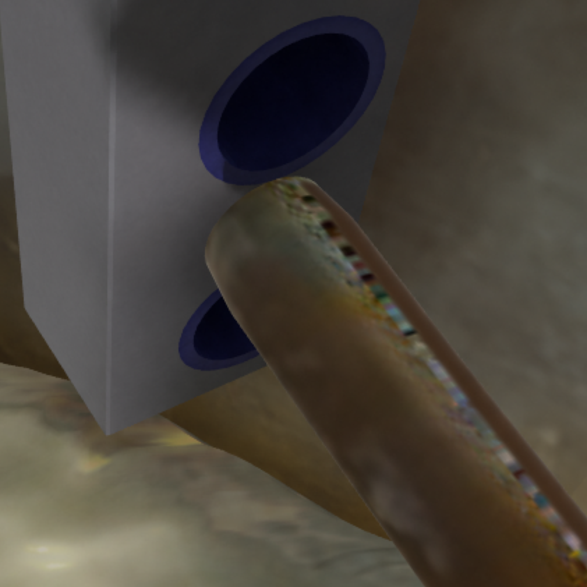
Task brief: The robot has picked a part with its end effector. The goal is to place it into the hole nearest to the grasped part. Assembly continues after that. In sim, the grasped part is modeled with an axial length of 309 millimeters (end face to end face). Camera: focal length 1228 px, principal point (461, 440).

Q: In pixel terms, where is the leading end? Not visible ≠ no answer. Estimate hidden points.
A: (259, 221)
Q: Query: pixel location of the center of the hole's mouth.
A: (295, 105)
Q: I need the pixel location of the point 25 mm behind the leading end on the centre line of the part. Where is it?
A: (334, 319)
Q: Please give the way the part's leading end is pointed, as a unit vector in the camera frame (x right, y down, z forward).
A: [-0.58, -0.75, 0.33]
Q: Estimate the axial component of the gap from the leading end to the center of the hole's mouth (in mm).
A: 15.5
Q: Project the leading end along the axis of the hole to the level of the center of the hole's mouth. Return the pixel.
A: (215, 161)
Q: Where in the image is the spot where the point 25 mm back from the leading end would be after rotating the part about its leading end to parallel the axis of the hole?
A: (334, 324)
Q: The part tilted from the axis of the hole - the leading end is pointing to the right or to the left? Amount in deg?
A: 1 degree left
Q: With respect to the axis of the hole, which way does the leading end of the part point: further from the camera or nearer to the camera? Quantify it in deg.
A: 3 degrees further
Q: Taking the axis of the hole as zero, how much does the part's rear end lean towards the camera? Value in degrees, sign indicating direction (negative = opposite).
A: 3
